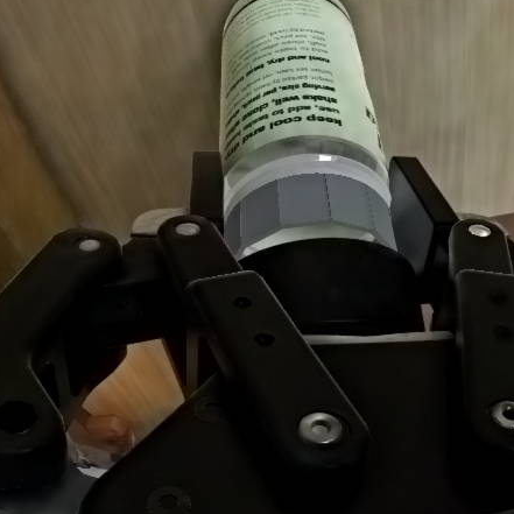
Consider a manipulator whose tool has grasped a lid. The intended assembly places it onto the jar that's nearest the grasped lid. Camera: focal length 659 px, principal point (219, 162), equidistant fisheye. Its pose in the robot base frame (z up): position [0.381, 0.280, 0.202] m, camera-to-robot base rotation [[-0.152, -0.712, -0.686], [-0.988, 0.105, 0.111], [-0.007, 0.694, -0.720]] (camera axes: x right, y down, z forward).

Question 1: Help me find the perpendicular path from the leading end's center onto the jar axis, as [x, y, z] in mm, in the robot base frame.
[-2.0, -0.3, 0.0]
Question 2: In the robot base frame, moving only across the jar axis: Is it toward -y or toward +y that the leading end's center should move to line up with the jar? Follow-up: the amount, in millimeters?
-y, 0.3 mm
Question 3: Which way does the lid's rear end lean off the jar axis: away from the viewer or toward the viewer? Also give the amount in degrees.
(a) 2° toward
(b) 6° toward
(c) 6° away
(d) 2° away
c
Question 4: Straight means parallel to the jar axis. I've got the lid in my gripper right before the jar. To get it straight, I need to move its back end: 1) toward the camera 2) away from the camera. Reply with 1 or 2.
1
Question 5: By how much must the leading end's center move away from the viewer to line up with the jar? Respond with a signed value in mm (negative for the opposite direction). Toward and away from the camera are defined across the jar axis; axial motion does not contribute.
2.0
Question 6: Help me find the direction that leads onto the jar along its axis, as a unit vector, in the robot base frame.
[0.00, 0.00, -1.00]
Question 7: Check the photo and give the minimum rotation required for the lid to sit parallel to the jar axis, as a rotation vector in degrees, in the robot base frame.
[0, 6, 0]
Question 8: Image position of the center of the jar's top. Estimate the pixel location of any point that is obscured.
(313, 277)
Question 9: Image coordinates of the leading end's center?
(313, 294)
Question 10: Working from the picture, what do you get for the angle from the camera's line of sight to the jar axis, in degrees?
54°
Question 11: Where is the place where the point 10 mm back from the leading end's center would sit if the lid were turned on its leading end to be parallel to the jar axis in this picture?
(317, 330)
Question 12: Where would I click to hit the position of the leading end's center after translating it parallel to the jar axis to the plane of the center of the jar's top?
(311, 272)
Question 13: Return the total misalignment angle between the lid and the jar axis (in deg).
6°
